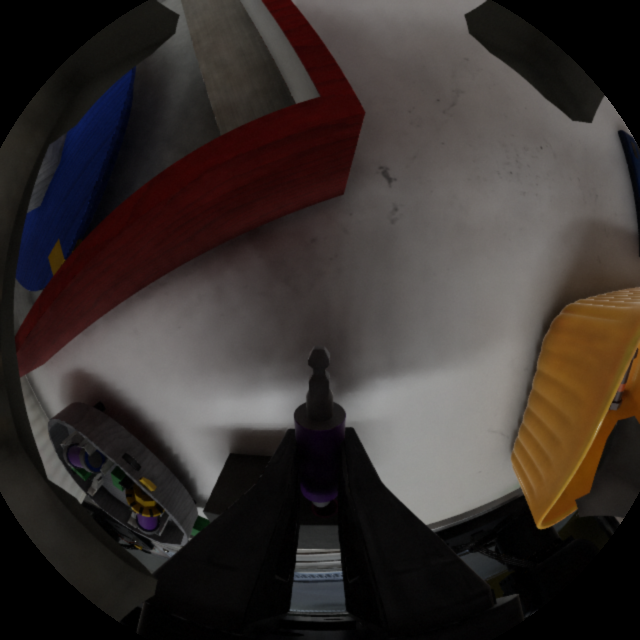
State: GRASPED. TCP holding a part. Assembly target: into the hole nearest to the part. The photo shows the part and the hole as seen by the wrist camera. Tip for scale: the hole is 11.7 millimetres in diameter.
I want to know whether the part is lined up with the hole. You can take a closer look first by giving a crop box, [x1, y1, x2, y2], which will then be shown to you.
[260, 460, 360, 560]
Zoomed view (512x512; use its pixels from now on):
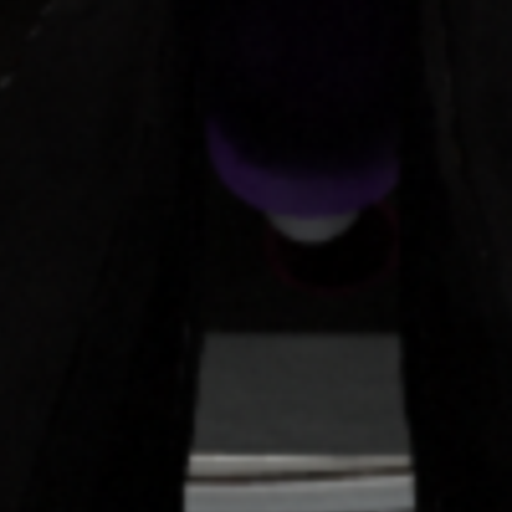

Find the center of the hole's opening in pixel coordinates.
(334, 239)

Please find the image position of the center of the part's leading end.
(312, 217)

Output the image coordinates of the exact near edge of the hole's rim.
(340, 287)

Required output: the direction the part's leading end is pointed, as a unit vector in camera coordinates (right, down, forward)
[0.01, 0.96, 0.28]

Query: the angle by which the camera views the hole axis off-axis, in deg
32°

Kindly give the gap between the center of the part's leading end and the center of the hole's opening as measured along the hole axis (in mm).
4.6 mm

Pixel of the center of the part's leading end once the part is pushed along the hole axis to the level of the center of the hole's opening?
(315, 241)

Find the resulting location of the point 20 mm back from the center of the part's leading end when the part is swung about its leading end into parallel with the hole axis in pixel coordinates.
(296, 97)

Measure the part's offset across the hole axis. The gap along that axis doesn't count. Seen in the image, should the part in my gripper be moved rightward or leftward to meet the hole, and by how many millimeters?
Rightward, 1.8 mm

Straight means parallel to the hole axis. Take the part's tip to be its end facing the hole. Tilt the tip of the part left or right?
Right

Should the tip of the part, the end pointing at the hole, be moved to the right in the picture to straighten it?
Yes
